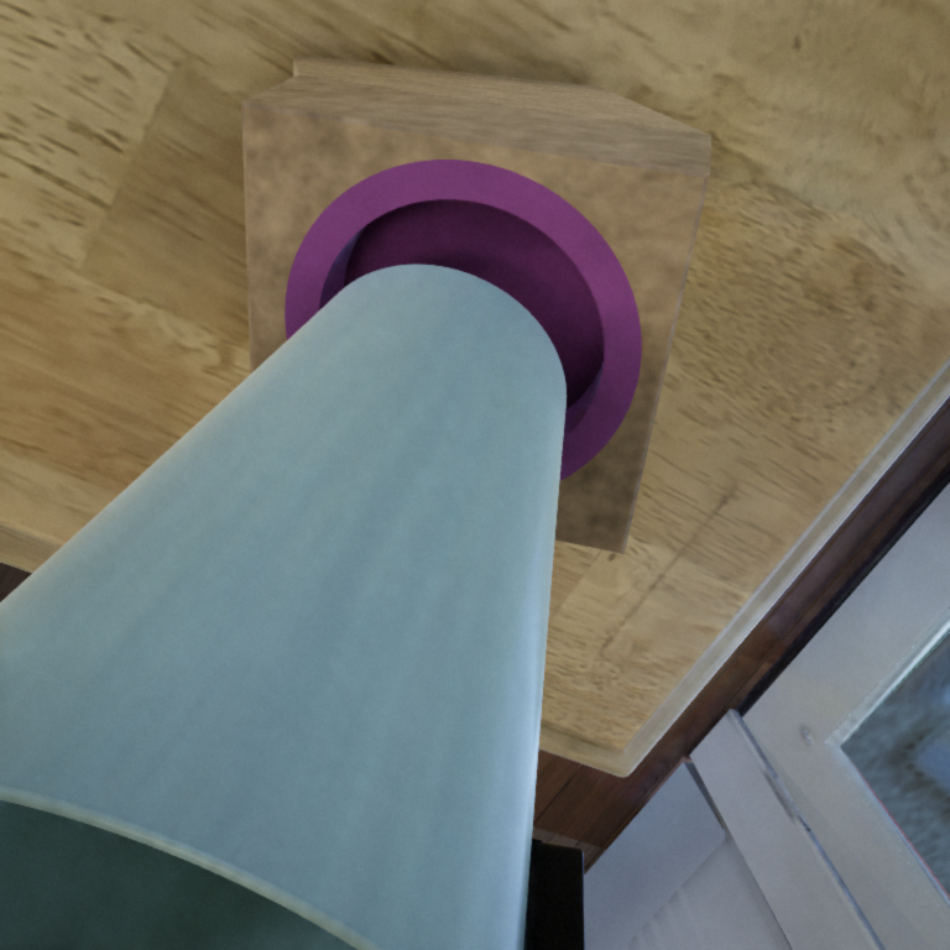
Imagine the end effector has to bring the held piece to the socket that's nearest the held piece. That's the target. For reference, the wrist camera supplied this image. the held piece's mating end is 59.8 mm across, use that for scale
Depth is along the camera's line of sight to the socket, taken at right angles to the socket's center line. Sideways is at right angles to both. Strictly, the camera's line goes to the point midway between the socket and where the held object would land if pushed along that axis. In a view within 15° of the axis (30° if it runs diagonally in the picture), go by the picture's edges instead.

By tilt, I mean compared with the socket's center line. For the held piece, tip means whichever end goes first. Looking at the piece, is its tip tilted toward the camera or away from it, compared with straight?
toward
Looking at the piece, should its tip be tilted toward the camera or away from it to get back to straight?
away
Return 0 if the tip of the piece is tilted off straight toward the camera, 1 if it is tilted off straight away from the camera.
0
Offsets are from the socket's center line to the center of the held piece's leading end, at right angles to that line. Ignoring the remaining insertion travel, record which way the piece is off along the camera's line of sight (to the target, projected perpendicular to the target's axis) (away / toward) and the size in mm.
Away, 3.8 mm
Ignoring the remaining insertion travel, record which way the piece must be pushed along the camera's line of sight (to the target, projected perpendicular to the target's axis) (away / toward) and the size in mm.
Toward, 3.8 mm
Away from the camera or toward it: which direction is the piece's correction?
Toward the camera.
